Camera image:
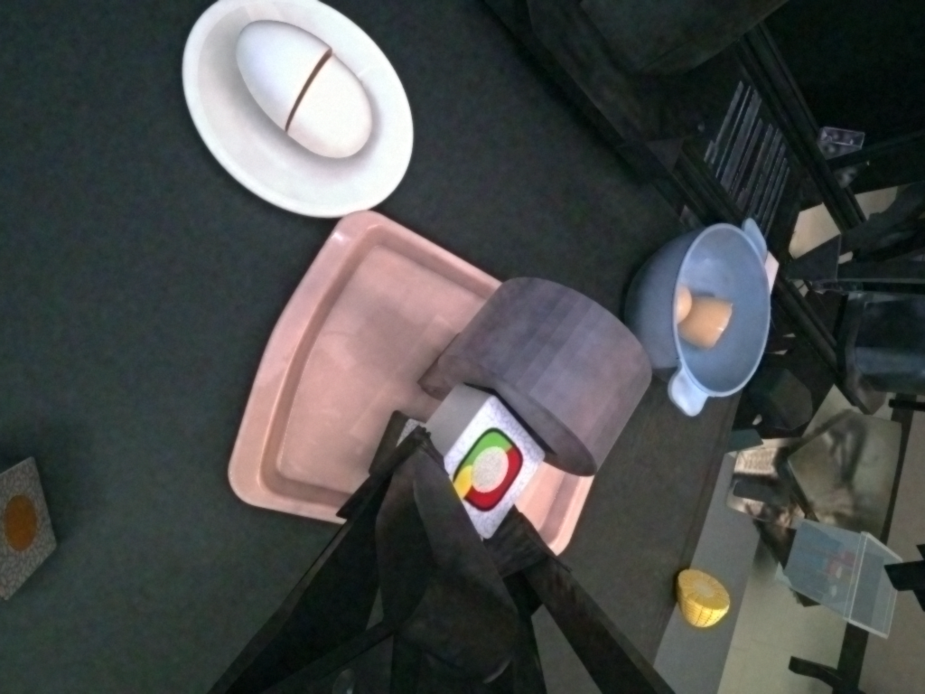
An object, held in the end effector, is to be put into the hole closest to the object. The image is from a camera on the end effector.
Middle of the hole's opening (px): (509, 418)
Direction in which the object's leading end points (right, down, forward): [0.61, -0.74, 0.29]
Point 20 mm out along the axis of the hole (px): (477, 462)
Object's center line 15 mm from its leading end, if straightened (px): (479, 450)
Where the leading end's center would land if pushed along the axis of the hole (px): (504, 414)

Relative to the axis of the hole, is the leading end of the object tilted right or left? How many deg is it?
0°

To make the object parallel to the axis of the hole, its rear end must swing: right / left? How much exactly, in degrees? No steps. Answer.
0°

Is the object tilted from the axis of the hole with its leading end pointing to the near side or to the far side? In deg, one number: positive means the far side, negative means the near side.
-1

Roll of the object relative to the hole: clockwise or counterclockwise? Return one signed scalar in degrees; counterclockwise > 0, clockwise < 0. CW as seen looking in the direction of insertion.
-7
